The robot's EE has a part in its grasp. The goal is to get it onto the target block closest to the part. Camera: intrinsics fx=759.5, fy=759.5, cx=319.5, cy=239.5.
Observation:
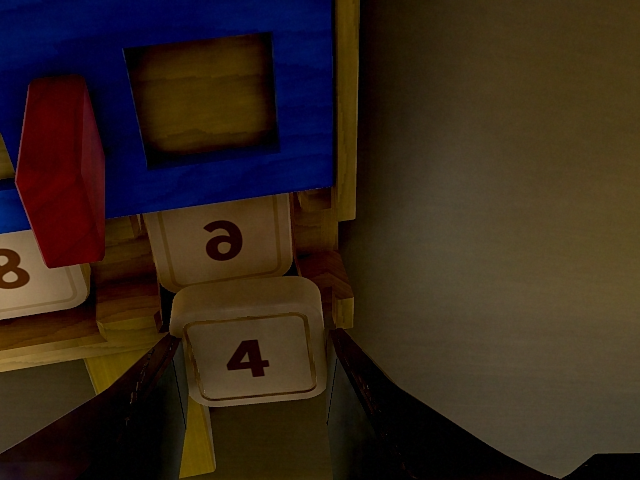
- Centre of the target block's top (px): (222, 240)
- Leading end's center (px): (252, 329)
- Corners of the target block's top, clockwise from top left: (138, 195), (288, 174), (295, 278), (162, 300)
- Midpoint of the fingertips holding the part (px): (255, 322)
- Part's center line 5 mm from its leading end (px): (252, 349)
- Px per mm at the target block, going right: 5.0
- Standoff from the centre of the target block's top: 14.6 mm
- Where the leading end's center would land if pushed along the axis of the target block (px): (243, 278)
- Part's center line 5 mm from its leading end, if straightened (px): (256, 349)

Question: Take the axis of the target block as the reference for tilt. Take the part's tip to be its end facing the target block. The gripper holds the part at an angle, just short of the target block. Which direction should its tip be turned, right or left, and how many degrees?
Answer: Left, 9 degrees

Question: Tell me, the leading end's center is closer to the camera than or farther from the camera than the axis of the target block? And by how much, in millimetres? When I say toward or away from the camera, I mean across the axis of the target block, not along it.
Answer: 11.5 mm farther

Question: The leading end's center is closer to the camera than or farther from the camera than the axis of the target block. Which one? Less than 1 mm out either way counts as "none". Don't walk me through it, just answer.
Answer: Farther

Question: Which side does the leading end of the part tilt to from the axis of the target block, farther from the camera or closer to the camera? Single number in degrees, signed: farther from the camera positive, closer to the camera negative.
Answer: +2

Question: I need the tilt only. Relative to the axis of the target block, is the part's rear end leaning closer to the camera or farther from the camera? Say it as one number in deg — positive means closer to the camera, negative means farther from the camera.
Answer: +2

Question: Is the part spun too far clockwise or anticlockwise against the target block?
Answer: anticlockwise

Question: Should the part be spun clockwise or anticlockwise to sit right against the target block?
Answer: clockwise

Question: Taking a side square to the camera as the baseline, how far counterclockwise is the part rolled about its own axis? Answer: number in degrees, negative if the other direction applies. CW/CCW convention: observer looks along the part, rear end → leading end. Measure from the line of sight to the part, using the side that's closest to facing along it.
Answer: +9
